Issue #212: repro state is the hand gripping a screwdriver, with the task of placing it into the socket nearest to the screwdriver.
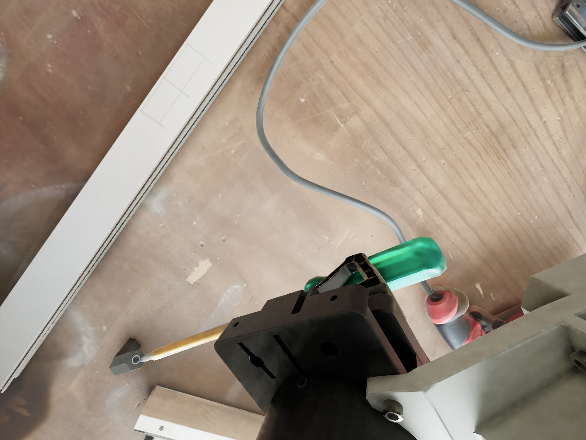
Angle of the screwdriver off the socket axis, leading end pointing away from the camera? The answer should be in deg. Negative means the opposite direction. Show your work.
If it were straight, the screwdriver would be seen about 29° from end-on
It's seen about 33° from end-on
Its tail end leans 33 - 29 = 4° away from the camera, so its leading end points toward the camera
So: -4

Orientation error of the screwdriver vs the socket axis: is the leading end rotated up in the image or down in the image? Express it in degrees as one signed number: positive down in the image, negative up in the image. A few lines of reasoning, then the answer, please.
Leading end at (138, 361)
50 mm back along its center line: (171, 348)
If it were straight, that would be at (168, 351)
The difference has a component of 1.7 px up in the image
At about 1.15 px/mm, that's 1.7 / 1.15 = 1.5 mm
Its tail end leans asin(1.5 / 50) = 2° that way, so its leading end points down in the image
So: 2
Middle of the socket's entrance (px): (136, 359)
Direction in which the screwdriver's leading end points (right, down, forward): [-0.84, 0.42, 0.34]
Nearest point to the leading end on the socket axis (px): (137, 359)
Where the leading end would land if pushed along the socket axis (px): (136, 361)
